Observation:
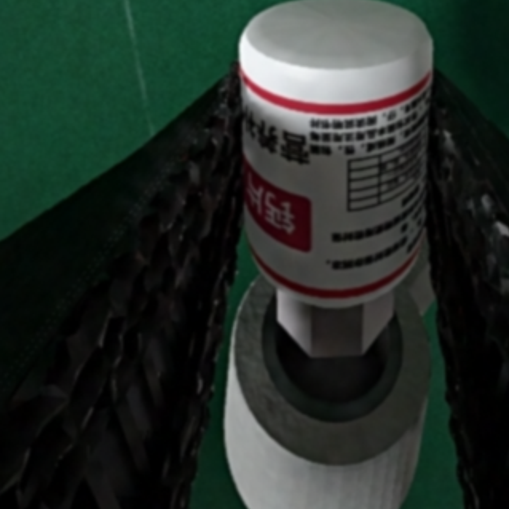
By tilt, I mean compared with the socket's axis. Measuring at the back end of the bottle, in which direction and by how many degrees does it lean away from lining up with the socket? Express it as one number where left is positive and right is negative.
+6.0°

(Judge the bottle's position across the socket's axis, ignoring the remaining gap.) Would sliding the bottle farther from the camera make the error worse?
No
